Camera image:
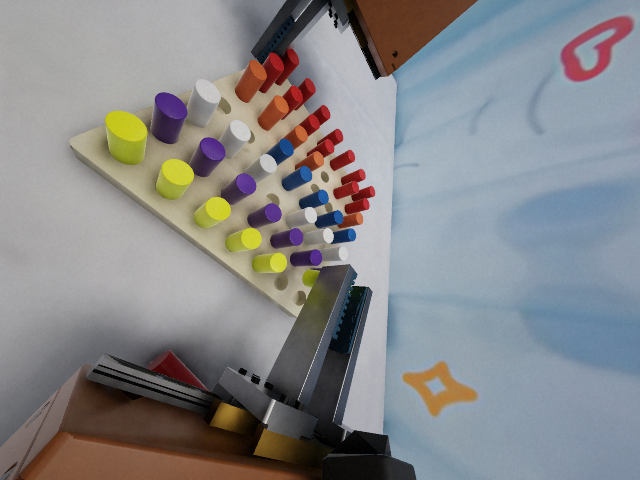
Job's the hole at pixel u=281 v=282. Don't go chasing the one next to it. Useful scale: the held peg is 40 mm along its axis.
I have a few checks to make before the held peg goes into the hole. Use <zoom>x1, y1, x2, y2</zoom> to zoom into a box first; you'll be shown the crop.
<zoom>240, 220, 340, 320</zoom>
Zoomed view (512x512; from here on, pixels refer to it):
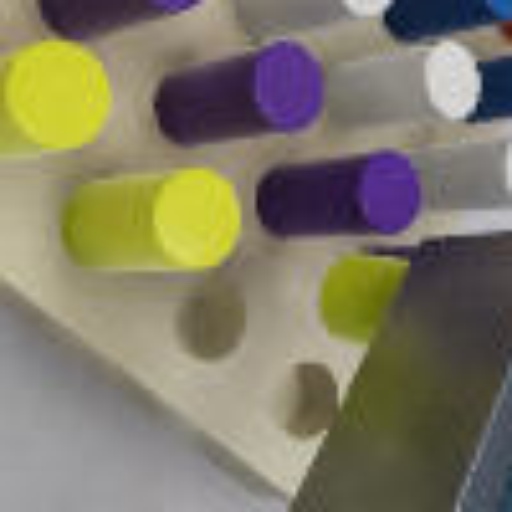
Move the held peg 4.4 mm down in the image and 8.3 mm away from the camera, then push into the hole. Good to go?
Not yet. That move goes the wrong way. Swing the held peg's back end 6.6 deg up in the image and 3.9 deg away from the camera, pivoting on its leading end. Shift the held peg 4.4 mm down in the image and 8.3 mm toward the camera. Then push it straight in.
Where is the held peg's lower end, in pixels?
(354, 297)
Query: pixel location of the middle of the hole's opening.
(213, 319)
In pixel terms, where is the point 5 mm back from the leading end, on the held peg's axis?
(373, 302)
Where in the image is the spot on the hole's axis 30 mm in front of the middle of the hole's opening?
(322, 325)
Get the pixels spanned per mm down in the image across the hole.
5.9
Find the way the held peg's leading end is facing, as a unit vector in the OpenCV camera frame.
[-0.64, 0.02, 0.77]
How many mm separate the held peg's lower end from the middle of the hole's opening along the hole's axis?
27.4 mm
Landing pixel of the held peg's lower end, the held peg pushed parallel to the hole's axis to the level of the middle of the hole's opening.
(254, 295)
